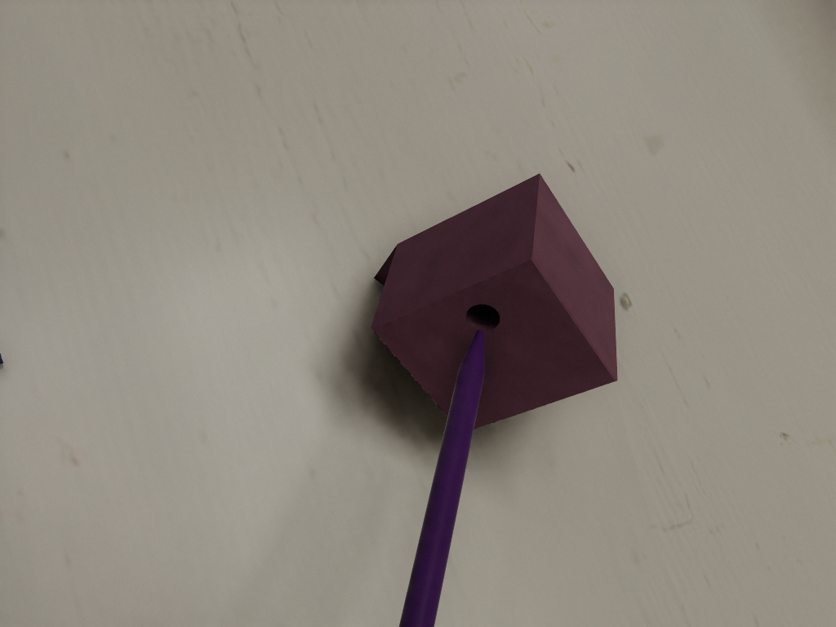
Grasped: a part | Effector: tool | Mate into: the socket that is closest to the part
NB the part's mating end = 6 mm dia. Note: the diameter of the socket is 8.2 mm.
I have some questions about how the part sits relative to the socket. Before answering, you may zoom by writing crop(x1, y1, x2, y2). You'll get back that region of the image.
crop(370, 260, 560, 450)
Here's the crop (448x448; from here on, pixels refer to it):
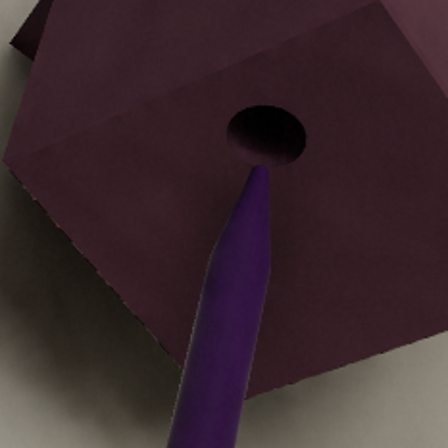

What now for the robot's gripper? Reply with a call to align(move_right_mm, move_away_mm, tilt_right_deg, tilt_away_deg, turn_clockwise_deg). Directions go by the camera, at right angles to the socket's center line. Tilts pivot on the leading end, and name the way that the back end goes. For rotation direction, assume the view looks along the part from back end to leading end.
align(0.1, -0.7, 2, -5, 0)
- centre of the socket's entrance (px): (266, 136)
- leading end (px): (260, 169)
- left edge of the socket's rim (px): (226, 130)
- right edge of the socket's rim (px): (306, 143)
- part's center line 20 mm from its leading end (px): (227, 320)
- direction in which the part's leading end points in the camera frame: [0.21, -0.69, 0.69]
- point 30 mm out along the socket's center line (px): (233, 347)
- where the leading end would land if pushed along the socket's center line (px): (264, 141)
